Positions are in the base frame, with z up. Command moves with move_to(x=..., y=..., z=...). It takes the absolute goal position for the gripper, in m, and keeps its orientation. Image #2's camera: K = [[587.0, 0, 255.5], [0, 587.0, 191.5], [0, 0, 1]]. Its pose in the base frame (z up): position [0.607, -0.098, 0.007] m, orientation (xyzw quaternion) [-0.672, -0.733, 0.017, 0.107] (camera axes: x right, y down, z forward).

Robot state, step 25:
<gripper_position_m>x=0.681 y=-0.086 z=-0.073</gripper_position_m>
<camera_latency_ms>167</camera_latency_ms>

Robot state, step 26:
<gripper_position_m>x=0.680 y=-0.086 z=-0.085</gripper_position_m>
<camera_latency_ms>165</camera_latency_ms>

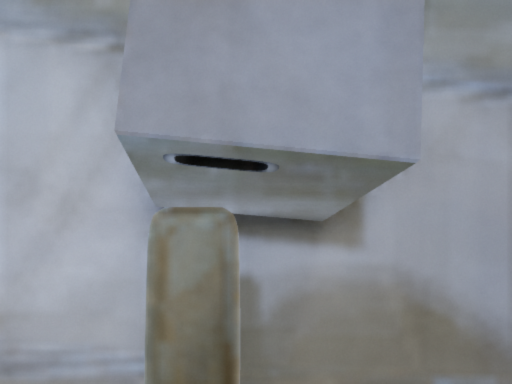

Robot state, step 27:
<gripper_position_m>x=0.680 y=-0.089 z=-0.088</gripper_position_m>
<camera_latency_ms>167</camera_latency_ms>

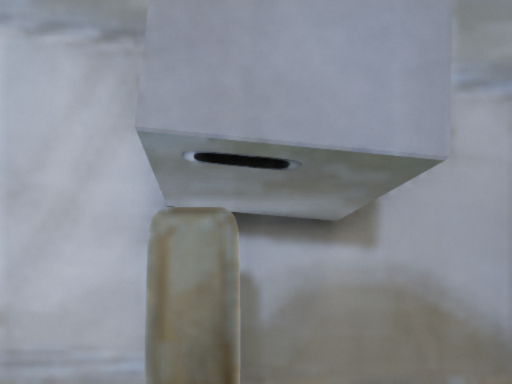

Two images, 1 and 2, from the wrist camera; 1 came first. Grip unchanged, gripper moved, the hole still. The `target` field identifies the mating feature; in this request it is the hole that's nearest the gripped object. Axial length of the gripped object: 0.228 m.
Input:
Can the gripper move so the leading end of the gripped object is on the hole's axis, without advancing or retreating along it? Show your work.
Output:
Now at x=0.680 y=-0.089 z=-0.088
Move by x=0.000 y=0.008 z=-0.007
x: 0.680 + 0.000 = 0.680
y: -0.089 + 0.008 = -0.081
z: -0.088 - 0.007 = -0.095
Answer: move_to(x=0.680, y=-0.081, z=-0.095)
